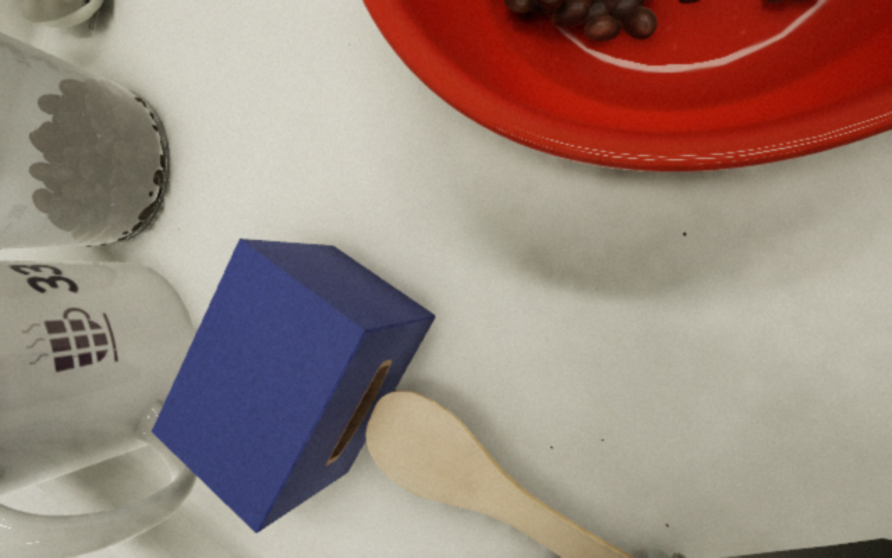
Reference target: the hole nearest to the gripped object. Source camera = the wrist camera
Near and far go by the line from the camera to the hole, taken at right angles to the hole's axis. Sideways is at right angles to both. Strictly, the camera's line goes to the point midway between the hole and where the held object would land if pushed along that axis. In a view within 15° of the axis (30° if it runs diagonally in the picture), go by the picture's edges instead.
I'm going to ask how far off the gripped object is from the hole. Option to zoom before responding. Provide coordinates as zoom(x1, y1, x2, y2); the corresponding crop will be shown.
zoom(270, 178, 650, 558)
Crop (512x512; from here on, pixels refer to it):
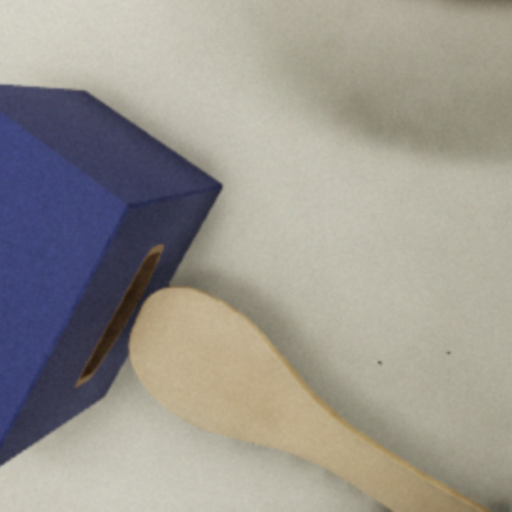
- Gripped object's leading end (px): [137, 316]
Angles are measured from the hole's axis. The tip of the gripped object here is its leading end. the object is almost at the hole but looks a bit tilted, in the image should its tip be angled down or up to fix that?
its tip should be angled up.
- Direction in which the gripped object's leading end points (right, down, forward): [-0.84, -0.43, 0.33]
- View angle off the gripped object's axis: 71°
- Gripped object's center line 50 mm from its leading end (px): [323, 435]
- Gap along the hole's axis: 2 mm
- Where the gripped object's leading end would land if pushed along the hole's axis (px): [131, 311]
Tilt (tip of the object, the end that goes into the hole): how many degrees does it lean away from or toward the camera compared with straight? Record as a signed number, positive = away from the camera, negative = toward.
3°
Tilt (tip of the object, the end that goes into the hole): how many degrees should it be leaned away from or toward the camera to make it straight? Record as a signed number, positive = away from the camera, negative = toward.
-3°
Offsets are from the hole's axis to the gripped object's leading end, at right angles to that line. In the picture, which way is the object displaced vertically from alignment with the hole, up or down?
Up
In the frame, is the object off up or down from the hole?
up
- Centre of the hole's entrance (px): [122, 314]
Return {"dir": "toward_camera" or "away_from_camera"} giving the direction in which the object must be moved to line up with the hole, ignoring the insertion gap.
{"dir": "toward_camera"}
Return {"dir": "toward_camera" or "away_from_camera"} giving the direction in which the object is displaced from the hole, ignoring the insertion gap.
{"dir": "away_from_camera"}
